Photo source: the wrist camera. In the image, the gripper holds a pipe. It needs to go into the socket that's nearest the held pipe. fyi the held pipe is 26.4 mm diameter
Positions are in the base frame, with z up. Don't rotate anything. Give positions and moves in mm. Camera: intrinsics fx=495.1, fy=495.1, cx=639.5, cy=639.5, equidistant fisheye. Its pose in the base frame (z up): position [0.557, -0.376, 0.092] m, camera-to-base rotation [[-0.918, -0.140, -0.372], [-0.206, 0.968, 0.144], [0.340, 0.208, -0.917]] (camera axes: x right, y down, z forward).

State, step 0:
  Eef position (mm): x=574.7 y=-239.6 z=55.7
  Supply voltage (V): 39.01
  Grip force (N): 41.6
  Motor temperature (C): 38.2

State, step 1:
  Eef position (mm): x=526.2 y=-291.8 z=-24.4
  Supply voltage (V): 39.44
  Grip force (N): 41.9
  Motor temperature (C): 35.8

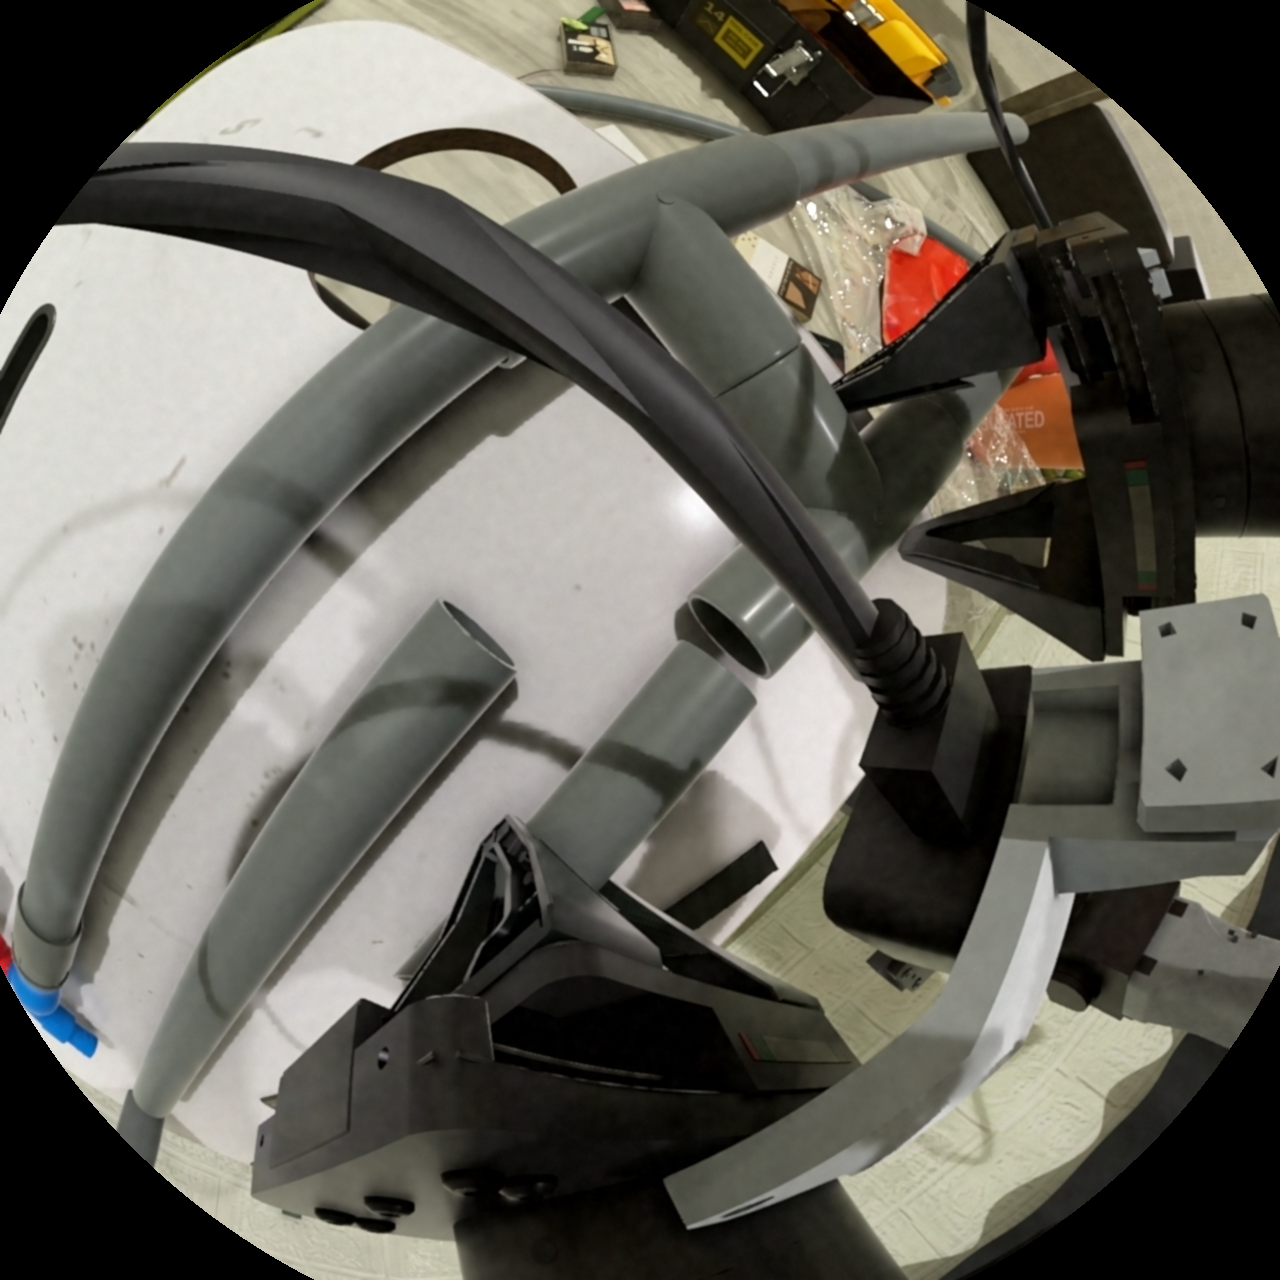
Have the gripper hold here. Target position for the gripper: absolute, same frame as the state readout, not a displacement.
x=526.2 y=-291.8 z=-24.4
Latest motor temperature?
35.8 C
